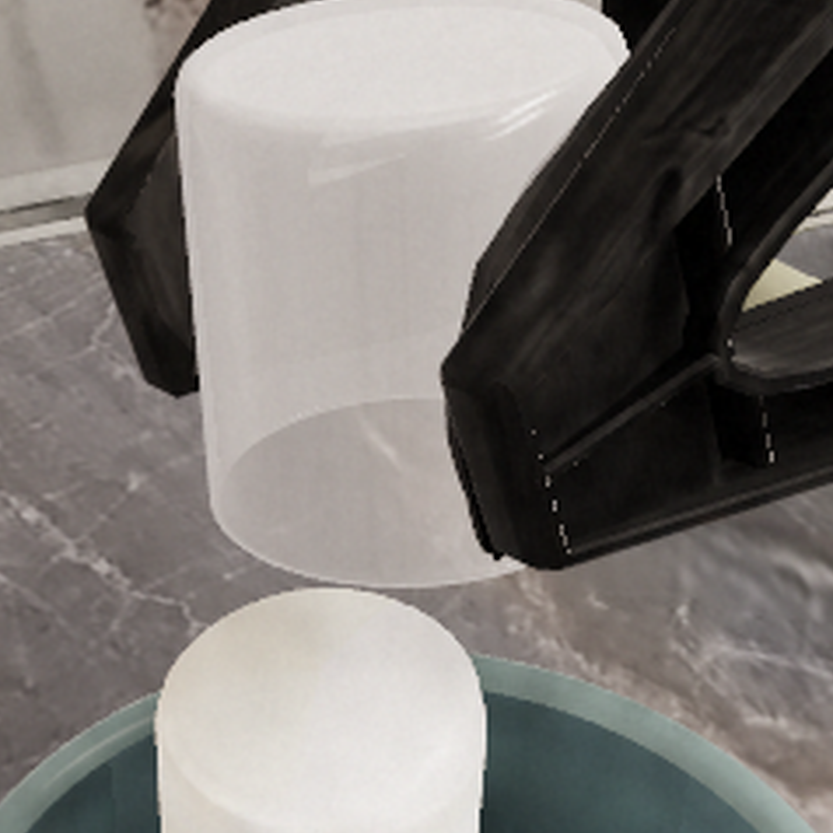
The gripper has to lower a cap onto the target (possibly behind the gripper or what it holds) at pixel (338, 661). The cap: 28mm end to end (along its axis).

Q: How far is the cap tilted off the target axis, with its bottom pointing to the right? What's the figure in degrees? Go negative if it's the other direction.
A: 4
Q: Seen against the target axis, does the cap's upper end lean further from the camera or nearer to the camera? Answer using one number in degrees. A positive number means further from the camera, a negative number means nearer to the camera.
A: 12
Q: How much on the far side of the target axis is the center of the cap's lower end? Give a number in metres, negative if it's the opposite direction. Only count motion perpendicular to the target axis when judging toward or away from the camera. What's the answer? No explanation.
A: -0.0016
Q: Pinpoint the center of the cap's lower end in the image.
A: (412, 483)
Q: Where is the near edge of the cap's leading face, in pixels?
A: (409, 589)
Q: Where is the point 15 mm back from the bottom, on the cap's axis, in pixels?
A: (404, 261)
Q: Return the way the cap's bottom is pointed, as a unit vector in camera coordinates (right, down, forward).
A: [0.13, 0.84, 0.52]
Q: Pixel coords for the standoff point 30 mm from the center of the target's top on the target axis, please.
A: (342, 307)
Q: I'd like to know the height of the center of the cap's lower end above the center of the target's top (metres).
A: 0.0177
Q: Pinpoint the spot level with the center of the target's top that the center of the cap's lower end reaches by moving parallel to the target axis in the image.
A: (403, 679)
